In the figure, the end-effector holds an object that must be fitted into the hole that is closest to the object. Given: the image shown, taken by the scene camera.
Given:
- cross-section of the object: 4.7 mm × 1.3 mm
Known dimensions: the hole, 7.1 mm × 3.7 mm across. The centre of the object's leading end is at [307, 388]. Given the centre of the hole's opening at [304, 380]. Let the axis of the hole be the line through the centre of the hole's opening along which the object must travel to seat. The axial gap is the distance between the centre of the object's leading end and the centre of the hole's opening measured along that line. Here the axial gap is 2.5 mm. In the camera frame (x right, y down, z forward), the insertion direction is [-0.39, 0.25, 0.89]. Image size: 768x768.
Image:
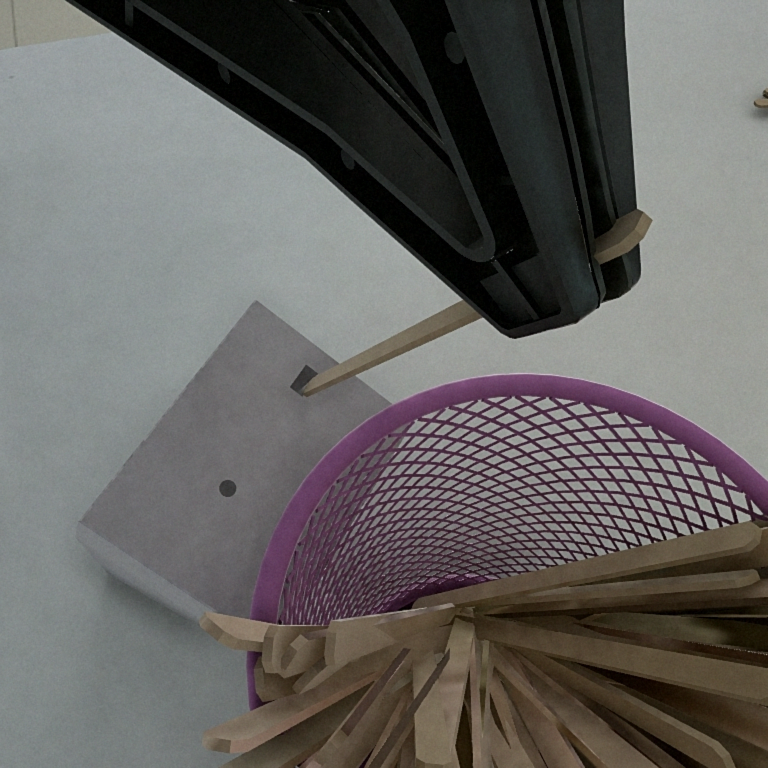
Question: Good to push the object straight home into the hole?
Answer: No. Swing the object's rear end 6° up in the image, pivoting on its leading end. Twist it 2° clockwise, as seen from its rear end. Shift the object 3 mm up in the image. Then push it straight in.

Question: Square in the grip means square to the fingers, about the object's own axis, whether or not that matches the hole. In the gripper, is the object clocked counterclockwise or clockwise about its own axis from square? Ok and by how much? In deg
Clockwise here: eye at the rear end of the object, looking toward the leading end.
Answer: Counterclockwise, 23°

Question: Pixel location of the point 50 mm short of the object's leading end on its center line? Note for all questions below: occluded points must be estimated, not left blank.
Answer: [395, 345]

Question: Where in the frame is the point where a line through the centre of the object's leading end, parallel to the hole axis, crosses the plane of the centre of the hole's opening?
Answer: [304, 390]

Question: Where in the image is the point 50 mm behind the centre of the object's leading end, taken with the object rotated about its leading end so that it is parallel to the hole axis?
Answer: [394, 316]
